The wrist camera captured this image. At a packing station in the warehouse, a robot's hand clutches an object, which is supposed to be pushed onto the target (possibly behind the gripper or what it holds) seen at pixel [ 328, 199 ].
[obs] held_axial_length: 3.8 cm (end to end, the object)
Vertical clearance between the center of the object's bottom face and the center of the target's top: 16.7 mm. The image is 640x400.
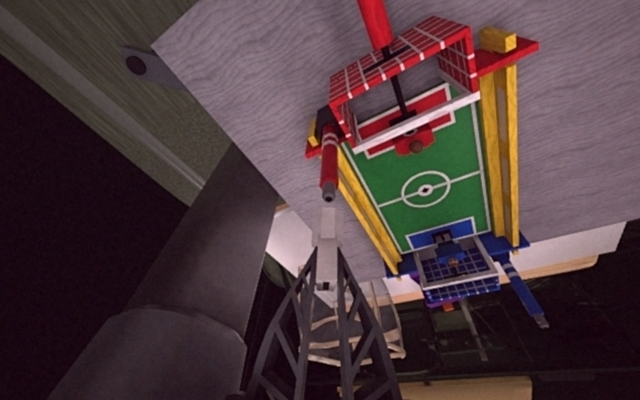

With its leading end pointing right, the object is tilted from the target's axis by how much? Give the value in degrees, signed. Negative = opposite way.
0.4
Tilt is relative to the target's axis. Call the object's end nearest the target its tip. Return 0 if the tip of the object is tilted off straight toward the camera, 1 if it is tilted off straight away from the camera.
0
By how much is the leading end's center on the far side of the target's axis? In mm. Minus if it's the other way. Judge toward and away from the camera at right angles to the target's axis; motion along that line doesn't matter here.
-3.5
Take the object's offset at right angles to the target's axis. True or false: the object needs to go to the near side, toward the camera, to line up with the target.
False
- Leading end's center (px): (328, 214)
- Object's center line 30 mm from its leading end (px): (326, 268)
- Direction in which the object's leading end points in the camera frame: [0.05, -0.83, 0.56]
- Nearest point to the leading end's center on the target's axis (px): (328, 219)
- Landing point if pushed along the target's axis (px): (328, 194)
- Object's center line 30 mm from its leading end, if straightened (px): (327, 261)
